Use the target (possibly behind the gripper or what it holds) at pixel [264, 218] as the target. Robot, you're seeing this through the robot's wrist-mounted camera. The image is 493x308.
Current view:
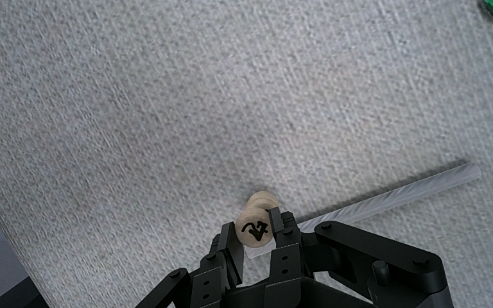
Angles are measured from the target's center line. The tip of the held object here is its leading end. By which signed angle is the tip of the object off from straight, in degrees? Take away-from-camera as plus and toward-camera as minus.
-7°

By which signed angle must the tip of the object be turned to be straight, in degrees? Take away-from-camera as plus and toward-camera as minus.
+7°

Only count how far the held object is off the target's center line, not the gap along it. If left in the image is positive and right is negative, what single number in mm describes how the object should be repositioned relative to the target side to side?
-6 mm

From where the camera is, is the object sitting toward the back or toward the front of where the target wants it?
front

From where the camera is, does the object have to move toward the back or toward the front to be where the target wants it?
back
